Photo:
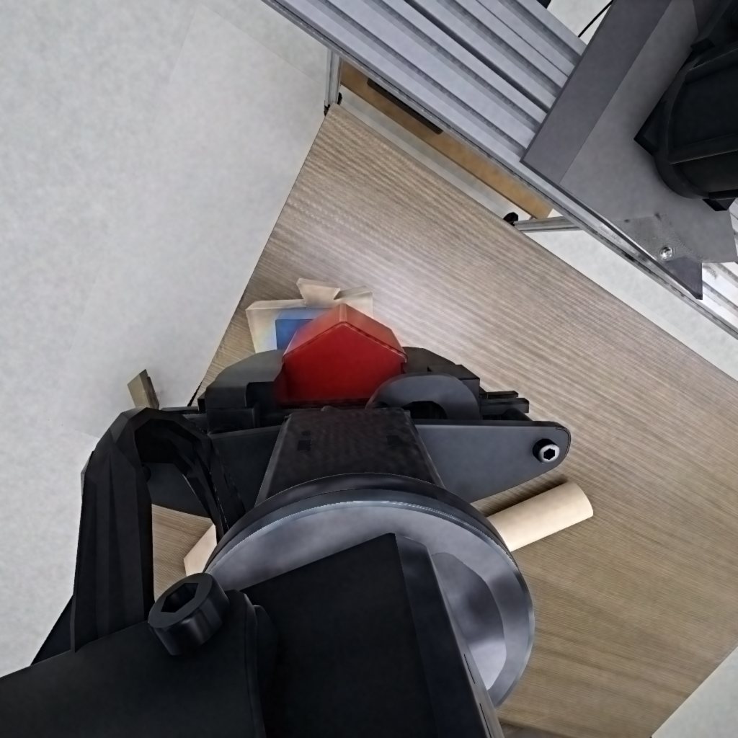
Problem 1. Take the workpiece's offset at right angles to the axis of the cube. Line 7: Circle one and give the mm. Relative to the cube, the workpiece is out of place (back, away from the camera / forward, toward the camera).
Back, away from the camera, 1 mm
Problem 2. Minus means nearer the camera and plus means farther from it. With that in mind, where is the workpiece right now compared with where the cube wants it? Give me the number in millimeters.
+1 mm
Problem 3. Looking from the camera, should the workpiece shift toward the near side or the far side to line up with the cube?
Near side
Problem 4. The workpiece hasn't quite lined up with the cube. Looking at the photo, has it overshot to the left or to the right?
It has overshot to the right.
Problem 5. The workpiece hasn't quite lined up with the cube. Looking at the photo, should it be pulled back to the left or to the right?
It should be pulled back to the left.
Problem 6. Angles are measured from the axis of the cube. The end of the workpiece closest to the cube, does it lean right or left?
It leans right.
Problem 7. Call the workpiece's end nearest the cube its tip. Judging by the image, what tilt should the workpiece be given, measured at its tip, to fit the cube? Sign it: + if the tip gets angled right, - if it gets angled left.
-3°
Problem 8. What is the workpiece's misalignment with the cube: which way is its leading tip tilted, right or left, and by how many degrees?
Right, 3 degrees
